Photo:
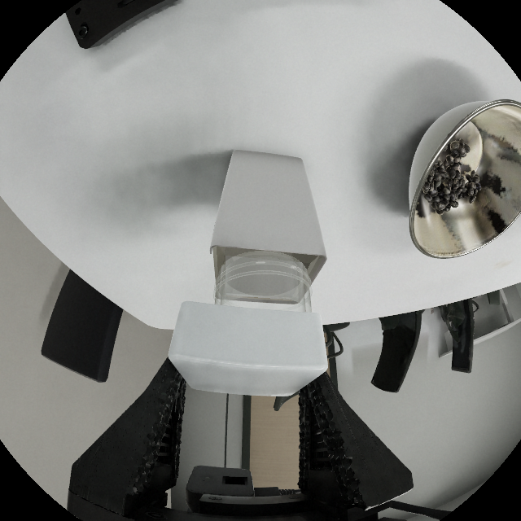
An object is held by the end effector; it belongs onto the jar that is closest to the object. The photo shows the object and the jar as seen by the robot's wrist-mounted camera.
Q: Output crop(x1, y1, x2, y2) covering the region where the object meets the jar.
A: crop(160, 220, 380, 440)
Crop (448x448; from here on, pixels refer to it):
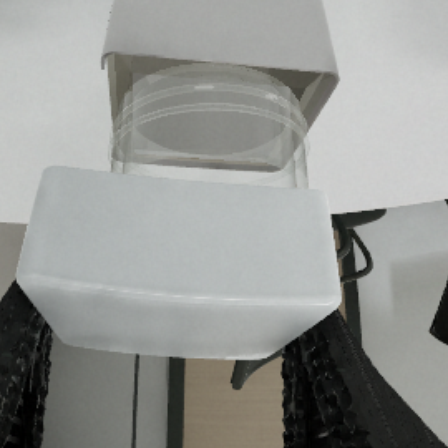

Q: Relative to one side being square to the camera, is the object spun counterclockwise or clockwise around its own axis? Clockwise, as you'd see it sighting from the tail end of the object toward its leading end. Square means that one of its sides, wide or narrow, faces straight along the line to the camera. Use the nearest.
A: clockwise

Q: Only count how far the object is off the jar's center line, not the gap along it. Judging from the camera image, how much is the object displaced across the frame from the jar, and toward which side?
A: 7.8 mm toward the left

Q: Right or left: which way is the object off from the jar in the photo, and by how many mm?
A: Left, 7.8 mm

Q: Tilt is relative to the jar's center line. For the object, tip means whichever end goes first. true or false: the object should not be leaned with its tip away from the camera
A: true

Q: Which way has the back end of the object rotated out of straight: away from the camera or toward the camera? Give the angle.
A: Toward the camera, 9°

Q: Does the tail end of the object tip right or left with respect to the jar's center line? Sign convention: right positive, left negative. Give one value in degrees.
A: -1

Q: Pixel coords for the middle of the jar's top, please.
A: (208, 193)

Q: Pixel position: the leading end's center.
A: (176, 242)

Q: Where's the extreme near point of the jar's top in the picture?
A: (213, 148)

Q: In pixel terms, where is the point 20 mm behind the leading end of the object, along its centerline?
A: (172, 318)

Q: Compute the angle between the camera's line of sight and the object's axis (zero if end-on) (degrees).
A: 66°

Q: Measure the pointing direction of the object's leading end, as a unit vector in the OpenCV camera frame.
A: [0.02, -0.71, 0.71]

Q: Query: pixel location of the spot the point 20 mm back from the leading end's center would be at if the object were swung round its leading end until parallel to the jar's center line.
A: (173, 321)

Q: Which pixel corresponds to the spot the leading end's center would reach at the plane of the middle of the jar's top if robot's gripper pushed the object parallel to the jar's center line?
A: (178, 192)
